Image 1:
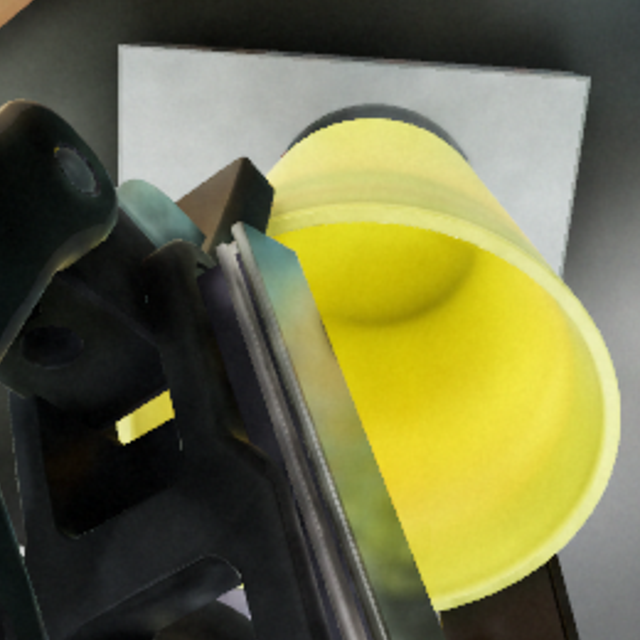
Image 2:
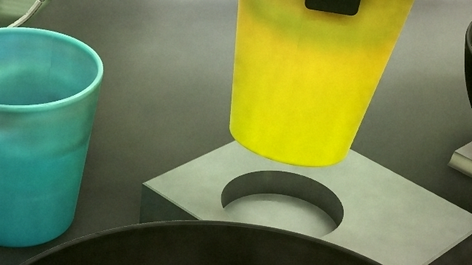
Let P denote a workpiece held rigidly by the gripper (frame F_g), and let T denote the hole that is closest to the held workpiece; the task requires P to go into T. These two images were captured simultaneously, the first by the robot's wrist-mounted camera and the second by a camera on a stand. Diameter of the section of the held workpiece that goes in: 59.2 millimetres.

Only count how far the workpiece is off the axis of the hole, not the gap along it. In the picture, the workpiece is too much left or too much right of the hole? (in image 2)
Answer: Too much left
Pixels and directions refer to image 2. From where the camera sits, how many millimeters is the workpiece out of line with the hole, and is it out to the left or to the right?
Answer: 2 mm, to the left
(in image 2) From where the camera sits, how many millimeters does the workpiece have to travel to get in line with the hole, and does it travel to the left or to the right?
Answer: 2 mm, to the right
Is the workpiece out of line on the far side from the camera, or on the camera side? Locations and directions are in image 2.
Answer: On the camera side, 2 mm.
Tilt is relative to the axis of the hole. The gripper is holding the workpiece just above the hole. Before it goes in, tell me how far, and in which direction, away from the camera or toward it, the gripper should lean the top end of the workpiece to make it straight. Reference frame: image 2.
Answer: 9 degrees, toward the camera
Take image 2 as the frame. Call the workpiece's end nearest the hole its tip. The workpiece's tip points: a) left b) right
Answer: a
